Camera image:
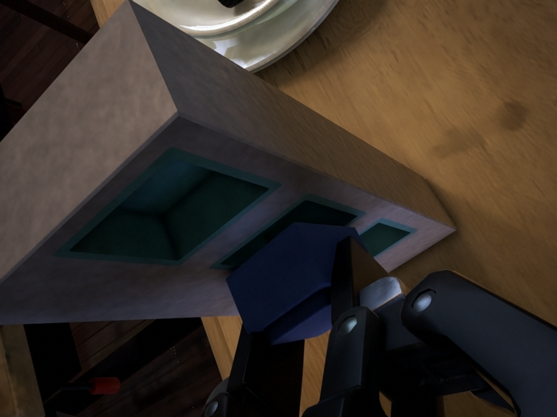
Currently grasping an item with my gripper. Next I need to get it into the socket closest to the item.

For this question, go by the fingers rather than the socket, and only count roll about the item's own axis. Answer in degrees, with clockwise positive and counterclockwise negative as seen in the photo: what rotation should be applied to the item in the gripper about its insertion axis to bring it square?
+9°
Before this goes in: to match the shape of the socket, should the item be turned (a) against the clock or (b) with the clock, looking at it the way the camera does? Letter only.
b
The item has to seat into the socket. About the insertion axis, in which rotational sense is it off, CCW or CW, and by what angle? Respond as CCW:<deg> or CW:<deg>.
CCW:8
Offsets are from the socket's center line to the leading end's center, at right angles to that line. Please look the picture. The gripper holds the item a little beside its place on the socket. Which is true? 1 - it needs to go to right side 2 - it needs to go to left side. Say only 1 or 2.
1
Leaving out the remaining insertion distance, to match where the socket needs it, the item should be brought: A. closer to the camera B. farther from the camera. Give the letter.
A
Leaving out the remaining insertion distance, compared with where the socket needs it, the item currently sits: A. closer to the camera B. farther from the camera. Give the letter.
B
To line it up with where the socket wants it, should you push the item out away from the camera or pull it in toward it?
Pull in
